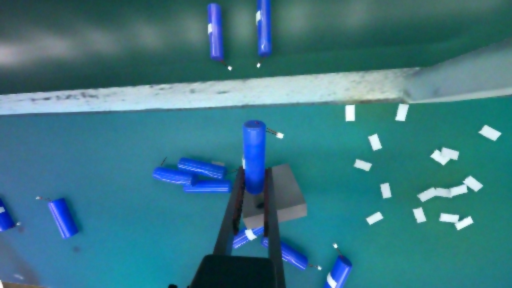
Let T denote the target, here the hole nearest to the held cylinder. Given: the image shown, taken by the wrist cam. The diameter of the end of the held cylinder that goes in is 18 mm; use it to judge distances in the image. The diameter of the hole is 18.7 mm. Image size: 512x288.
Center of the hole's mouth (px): [260, 200]
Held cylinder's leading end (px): [255, 188]
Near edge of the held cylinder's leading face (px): [257, 195]
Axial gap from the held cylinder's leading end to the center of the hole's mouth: 17.7 mm
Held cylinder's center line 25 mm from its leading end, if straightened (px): [249, 170]
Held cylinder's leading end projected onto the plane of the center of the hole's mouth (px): [258, 199]
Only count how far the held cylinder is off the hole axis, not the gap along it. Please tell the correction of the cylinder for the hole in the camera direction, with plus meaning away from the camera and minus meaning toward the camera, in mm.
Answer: -2.2 mm
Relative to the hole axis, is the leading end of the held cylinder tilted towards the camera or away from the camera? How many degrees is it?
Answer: 3° towards
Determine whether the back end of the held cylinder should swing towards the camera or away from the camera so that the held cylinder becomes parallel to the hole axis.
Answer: Towards
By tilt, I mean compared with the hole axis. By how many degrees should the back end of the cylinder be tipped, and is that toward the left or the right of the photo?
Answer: 12°, toward the left.
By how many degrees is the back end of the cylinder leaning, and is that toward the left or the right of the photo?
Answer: 12°, toward the right.
